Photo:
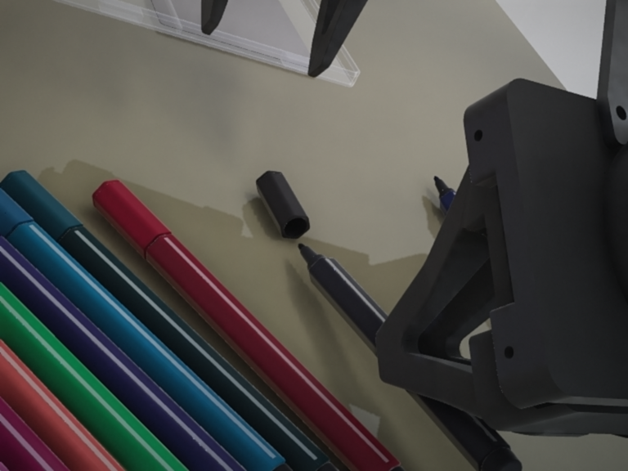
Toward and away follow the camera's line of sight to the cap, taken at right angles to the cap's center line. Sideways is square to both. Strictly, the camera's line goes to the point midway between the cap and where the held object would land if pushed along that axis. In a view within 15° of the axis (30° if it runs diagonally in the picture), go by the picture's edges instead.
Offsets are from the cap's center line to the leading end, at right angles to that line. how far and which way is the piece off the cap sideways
1.8 mm left
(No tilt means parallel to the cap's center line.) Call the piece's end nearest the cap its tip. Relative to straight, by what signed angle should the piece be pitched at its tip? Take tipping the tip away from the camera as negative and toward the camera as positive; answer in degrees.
+6.4°
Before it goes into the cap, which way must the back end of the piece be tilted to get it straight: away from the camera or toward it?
The back end must be tilted 6.4° away from the camera.
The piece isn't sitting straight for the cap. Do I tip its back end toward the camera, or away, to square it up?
Away
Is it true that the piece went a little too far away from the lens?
No
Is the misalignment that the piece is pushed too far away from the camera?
No
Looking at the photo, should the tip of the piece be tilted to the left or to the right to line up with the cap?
To the right.
